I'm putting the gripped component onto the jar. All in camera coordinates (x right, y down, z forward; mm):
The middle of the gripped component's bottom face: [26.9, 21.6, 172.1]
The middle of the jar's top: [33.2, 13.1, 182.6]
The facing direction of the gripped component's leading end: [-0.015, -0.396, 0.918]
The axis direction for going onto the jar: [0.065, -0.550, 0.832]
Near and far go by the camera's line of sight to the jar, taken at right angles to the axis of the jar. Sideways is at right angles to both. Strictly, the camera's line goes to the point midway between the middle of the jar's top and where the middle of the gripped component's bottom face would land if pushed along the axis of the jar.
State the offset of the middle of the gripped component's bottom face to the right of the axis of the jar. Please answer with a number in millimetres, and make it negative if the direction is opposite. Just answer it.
-6
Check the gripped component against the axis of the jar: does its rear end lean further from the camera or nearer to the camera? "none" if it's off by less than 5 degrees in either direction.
nearer
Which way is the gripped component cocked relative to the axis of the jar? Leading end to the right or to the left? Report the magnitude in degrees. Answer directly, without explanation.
6 degrees left
